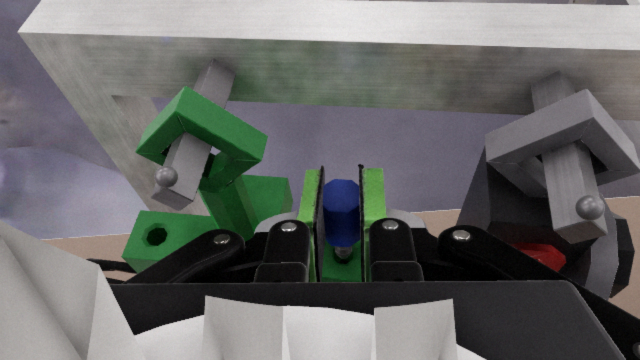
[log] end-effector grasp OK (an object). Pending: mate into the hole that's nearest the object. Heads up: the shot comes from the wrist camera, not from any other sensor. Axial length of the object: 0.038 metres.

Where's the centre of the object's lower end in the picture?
(343, 255)

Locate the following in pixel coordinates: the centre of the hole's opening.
(342, 252)

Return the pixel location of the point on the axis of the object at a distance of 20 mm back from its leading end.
(342, 225)

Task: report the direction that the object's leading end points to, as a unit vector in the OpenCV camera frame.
[0.06, 0.68, 0.73]

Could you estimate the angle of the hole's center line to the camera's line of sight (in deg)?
25

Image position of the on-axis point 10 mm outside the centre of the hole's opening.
(342, 241)

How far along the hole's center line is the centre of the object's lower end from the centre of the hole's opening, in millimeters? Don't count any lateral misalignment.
3.0 mm

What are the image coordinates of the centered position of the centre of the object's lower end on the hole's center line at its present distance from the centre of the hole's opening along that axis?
(342, 249)

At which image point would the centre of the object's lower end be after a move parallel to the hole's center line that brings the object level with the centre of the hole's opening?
(343, 258)

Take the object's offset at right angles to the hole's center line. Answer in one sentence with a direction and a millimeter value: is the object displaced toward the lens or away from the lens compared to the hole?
It is displaced 2.8 mm toward the lens.

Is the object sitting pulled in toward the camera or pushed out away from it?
Pulled in toward the camera, 2.8 mm.

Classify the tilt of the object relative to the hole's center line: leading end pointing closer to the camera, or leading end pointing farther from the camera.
closer
